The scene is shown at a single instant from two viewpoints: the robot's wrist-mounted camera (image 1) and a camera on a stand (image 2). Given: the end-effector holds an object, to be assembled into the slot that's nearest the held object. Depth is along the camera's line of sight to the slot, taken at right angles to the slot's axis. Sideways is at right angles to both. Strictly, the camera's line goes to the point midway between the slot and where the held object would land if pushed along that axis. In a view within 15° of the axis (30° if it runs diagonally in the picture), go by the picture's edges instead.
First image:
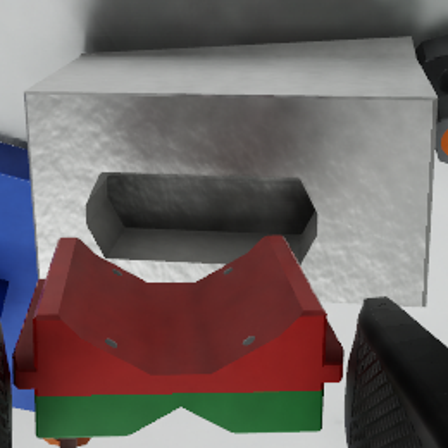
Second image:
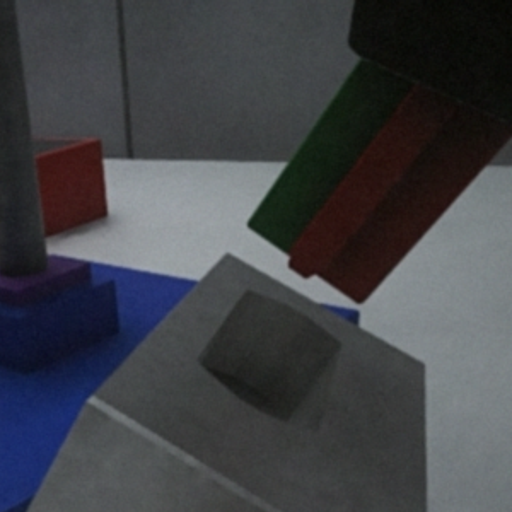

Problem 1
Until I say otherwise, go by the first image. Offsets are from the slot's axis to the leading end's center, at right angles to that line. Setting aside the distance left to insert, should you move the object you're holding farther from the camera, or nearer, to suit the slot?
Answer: Nearer

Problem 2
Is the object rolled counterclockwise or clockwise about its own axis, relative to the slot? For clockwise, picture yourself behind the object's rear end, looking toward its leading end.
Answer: Clockwise

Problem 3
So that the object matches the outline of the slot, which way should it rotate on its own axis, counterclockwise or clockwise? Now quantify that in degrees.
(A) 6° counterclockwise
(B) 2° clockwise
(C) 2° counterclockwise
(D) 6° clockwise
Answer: C

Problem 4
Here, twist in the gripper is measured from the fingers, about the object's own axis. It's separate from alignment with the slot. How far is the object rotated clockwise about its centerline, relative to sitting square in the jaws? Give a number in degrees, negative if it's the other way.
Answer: 1

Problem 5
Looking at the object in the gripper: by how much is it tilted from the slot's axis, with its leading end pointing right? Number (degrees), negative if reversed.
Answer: -10

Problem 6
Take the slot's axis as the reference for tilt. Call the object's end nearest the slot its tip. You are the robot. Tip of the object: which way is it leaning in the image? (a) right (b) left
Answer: b

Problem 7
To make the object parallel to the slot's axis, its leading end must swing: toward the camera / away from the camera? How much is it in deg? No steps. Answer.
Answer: 9° toward

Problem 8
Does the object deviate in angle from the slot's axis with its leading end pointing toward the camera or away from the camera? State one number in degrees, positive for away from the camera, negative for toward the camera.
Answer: 9
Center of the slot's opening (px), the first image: (199, 219)
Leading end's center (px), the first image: (171, 284)
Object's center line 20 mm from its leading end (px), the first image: (176, 329)
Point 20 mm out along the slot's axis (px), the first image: (182, 259)
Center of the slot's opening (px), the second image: (277, 351)
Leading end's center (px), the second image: (338, 214)
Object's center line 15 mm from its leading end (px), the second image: (403, 130)
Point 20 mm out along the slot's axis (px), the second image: (347, 246)
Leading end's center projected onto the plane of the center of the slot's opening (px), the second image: (259, 336)
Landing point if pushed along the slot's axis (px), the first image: (191, 235)
